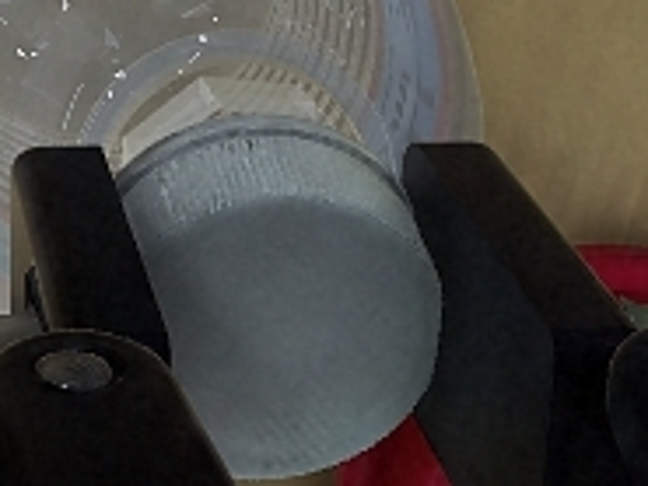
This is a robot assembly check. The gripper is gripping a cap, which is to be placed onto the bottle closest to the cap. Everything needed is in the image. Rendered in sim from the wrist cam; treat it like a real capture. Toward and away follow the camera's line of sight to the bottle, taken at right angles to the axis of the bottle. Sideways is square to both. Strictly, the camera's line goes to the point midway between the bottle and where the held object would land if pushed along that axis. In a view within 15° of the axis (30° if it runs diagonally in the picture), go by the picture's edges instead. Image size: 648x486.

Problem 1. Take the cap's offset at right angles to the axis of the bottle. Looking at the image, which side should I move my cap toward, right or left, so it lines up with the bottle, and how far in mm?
Right, 2 mm
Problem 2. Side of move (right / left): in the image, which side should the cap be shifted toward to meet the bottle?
Right
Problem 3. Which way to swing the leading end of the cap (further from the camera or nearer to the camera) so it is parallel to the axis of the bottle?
further
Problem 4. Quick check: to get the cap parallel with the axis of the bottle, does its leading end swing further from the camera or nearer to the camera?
further
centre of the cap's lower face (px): (245, 263)
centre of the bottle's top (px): (249, 217)
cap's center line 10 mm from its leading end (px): (268, 328)
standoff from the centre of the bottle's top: 1.1 cm
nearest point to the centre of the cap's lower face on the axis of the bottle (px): (269, 252)
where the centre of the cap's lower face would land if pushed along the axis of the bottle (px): (226, 228)
